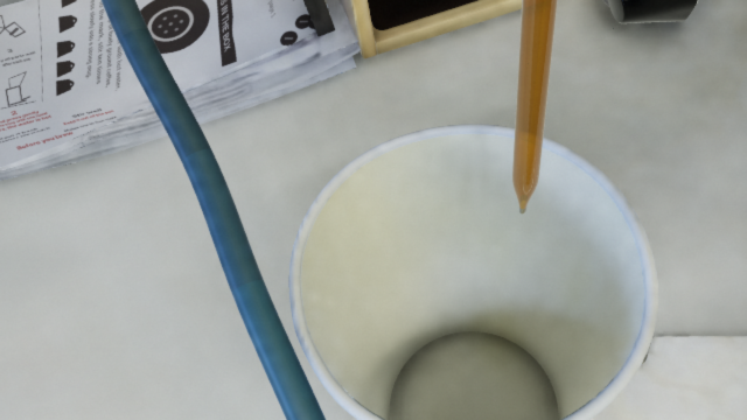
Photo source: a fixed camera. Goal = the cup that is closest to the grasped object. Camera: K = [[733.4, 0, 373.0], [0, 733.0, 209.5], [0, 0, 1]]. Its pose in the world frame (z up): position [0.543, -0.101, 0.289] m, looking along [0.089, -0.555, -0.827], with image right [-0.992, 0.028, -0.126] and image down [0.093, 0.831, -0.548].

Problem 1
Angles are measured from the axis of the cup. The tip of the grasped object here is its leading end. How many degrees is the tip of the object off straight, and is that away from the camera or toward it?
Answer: 2°, toward the camera
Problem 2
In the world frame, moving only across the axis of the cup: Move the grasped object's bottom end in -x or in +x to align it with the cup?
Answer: +x
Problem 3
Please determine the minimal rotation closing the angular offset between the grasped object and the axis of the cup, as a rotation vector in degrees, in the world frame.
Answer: [-2, 1, 0]
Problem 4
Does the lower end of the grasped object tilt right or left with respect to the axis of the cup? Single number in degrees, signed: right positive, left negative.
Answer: 0
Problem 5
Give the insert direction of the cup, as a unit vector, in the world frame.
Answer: [0.00, 0.00, -1.00]
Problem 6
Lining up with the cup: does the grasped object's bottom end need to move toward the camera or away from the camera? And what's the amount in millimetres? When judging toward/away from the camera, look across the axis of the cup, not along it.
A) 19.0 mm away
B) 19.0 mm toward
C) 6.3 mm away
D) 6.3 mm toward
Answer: D
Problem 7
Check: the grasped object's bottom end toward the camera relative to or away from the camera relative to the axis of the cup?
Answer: away
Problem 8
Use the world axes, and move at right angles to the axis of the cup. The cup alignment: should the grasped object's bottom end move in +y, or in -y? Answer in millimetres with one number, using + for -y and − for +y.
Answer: -4.6
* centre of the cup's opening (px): x=465, y=265
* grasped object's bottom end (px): x=523, y=207
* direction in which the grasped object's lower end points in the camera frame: [0.12, 0.58, 0.81]
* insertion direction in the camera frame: [0.13, 0.55, 0.83]
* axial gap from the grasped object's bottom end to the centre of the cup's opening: 16.2 mm
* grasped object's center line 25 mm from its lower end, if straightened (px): x=528, y=136
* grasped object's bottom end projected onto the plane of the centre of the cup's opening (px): x=520, y=243
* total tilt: 2 deg
